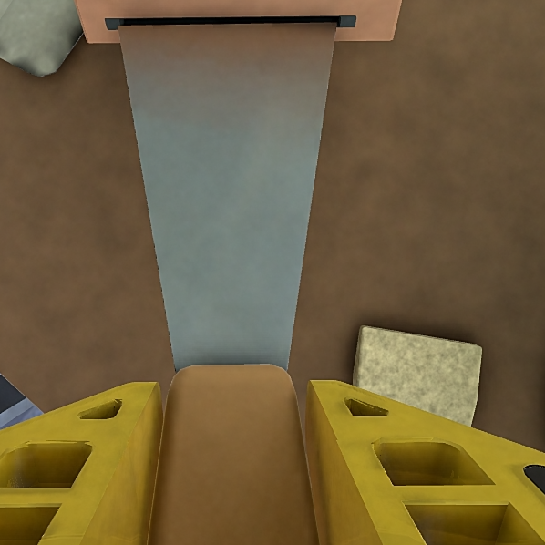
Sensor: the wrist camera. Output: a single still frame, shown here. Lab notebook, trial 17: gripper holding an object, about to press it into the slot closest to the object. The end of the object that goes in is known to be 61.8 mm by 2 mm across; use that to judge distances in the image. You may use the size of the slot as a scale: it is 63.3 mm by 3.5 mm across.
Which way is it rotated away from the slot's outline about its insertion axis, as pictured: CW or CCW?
CW

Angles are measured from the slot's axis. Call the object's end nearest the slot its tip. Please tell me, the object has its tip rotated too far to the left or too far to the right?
Too far to the left.

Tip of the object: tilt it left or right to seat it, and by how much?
Right by 4°

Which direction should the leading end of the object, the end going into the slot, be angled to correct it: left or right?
right
